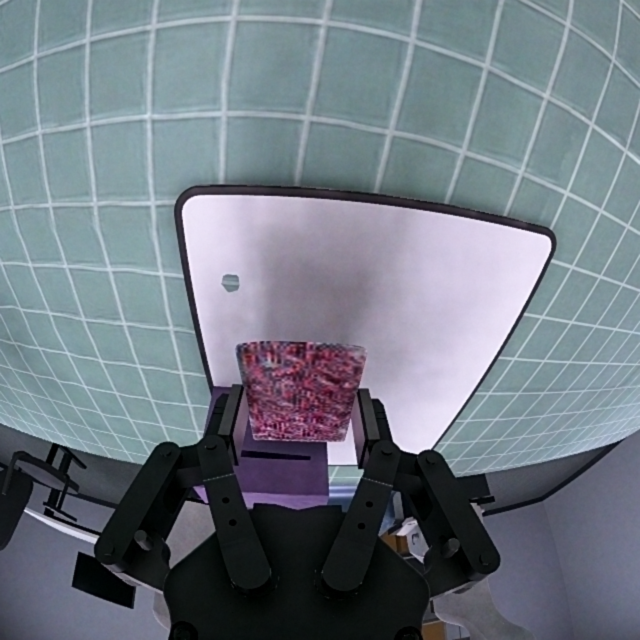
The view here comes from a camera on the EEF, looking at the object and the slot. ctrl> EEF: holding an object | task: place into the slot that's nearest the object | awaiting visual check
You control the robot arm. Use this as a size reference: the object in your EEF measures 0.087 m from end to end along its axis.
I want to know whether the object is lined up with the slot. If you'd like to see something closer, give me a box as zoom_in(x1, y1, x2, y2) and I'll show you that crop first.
zoom_in(170, 250, 460, 540)
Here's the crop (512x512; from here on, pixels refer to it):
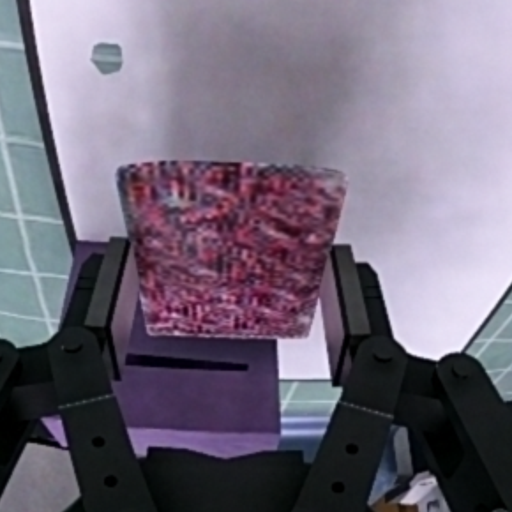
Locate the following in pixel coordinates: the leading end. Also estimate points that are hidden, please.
[228, 337]
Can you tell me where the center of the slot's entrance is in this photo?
[168, 362]
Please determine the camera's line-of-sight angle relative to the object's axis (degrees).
28°
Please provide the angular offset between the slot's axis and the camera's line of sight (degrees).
25°
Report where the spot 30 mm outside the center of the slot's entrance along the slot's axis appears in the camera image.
[163, 325]
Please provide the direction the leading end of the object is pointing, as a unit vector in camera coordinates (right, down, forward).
[-0.06, 0.76, 0.65]
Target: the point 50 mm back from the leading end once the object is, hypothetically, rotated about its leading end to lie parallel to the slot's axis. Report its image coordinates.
[231, 255]
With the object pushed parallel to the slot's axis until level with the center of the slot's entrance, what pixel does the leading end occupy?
[227, 359]
